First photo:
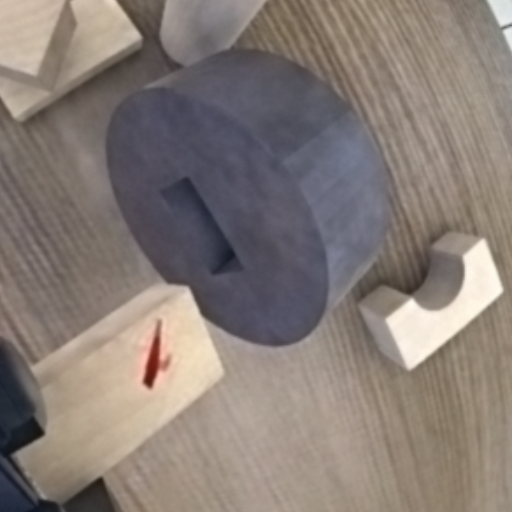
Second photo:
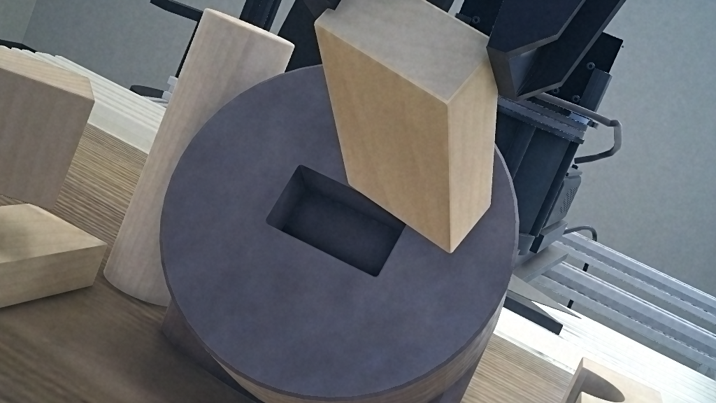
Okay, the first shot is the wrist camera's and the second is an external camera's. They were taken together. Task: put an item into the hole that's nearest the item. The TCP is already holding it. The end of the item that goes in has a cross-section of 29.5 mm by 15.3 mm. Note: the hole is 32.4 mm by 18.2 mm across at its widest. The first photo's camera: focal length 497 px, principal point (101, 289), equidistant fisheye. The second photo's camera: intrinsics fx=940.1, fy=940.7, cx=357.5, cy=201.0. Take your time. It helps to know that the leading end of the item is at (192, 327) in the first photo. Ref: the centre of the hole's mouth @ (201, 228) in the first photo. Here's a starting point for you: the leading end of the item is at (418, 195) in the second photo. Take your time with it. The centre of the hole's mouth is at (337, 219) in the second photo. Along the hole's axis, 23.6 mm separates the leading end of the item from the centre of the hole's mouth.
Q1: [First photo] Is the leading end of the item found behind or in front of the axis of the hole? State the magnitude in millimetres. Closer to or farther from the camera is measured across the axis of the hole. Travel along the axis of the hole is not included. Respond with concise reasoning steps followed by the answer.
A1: The first photo: leading end at (192, 327), hole at (201, 228)
The second photo: leading end at (418, 195), hole at (337, 219)
Let g be the gap along the axis, d the offset away from the first photo's camera, and s the offset downward in the first photo
s ≈ 20.9 mm
In the first photo it looks 18.5 mm out along the axis: 0.85 g + 0.52 d - 0.04 s = 18.5
In the second photo it looks 0.9 mm out along the axis: 0.36 g - 0.83 d - 0.42 s = 0.9
Solving: g = 23.6 mm, d = -1.4 mm
Answer: 1.4 mm in front

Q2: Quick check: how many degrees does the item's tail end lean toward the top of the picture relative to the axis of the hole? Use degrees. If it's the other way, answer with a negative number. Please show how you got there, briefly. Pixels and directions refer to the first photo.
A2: Leading end at (192, 327)
50 mm back along its center line: (48, 435)
If it were straight, that would be at (51, 442)
The difference has a component of 8.5 px toward the top of the picture
At about 3.95 px/mm, that's 8.5 / 3.95 = 2.2 mm
Its tail end leans asin(2.2 / 50) = 3° that way, so its leading end points toward the bottom of the picture
Answer: 3

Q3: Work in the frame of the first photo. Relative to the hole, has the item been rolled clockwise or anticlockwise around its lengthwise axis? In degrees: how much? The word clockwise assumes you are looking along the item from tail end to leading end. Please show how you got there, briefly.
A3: Across its leading end, its midline runs from (172, 282) to (209, 369)
Matched to the hole, that would run from (167, 282) to (215, 370)
So it's rolled about 10° clockwise
Answer: 10° clockwise

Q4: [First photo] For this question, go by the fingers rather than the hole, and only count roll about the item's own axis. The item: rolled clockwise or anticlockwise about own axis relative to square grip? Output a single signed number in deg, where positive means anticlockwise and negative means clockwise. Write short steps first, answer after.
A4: Across its leading end, its midline runs from (172, 282) to (209, 369)
Square in the fingers, that would run from (166, 282) to (215, 370)
So it's rolled about 11° clockwise
Answer: -11

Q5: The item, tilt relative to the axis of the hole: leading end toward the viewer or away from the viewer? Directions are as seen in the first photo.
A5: Away

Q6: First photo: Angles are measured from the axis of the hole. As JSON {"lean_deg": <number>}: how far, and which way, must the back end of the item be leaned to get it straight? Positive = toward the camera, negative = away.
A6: {"lean_deg": -4}
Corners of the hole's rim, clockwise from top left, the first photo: (159, 191), (187, 175), (245, 270), (212, 275)
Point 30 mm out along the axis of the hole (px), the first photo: (127, 283)
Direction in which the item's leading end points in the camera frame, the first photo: [0.77, -0.51, 0.38]
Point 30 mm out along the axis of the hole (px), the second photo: (325, 171)
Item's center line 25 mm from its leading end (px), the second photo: (414, 139)
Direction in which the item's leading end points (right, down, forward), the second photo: [0.09, 0.45, 0.89]
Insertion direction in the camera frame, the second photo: [0.07, 0.37, 0.93]
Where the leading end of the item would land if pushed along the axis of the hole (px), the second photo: (419, 231)
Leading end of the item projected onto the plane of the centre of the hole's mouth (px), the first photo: (245, 281)
